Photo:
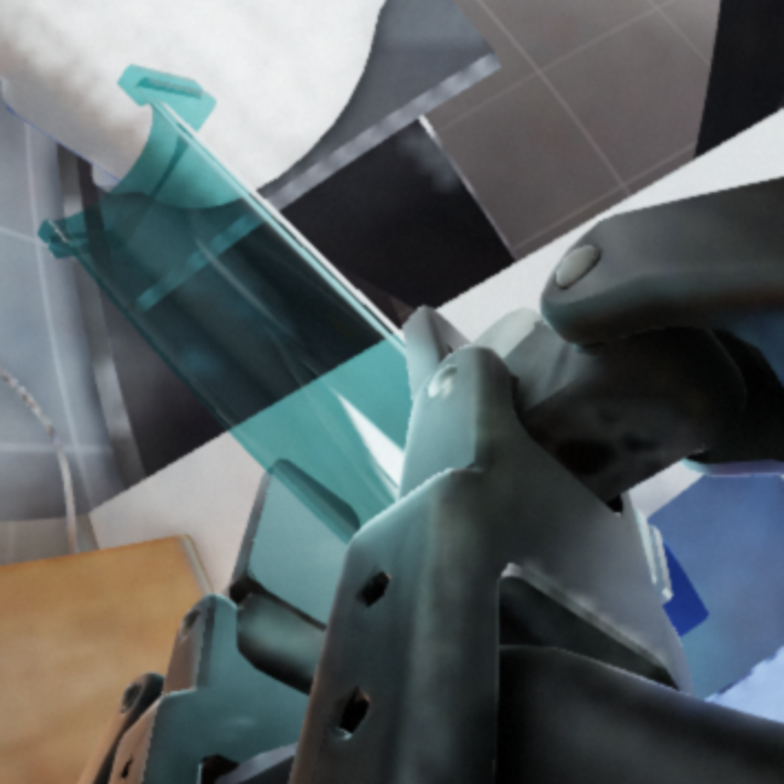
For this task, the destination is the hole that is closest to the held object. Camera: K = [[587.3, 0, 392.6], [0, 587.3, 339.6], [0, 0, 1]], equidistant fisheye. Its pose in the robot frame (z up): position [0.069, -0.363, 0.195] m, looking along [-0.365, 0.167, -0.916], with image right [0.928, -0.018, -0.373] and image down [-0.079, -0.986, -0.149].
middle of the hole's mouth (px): (592, 634)
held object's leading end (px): (580, 618)
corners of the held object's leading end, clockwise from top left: (509, 631), (659, 528), (673, 597), (494, 703)
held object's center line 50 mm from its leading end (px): (403, 453)
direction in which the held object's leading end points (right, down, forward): [0.71, 0.70, -0.05]
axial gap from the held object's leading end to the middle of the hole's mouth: 8.8 mm
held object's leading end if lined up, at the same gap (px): (572, 614)
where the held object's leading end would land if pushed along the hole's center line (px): (600, 638)
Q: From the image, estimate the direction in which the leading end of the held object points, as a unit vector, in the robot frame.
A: [0.62, -0.71, -0.32]
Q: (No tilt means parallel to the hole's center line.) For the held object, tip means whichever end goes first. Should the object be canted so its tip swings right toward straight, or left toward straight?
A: Left
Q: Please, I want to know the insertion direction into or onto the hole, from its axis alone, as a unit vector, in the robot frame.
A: [0.47, -0.69, -0.54]
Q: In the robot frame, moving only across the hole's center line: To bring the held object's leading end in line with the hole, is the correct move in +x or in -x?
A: -x
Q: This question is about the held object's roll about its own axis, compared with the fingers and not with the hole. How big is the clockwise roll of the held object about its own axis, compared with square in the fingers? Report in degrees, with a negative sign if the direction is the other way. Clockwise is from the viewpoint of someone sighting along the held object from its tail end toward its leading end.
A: 8.6
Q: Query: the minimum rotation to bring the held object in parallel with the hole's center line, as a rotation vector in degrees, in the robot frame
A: [10, 11, -6]
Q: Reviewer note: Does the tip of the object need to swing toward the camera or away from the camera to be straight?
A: The tip needs to swing 15.4° away from the camera.
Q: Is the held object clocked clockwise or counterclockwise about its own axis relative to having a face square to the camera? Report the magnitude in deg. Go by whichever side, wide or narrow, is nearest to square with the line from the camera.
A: clockwise, 28.3°
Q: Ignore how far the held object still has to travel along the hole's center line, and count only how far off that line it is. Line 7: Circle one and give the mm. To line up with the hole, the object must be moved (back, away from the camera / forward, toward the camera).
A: Back, away from the camera, 2.5 mm
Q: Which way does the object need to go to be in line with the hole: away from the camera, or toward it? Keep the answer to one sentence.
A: It needs to go away from the camera.
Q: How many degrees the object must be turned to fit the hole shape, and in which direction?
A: 8.5° counterclockwise
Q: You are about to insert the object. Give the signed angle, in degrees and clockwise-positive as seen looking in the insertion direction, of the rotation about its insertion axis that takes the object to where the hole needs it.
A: -8.5°
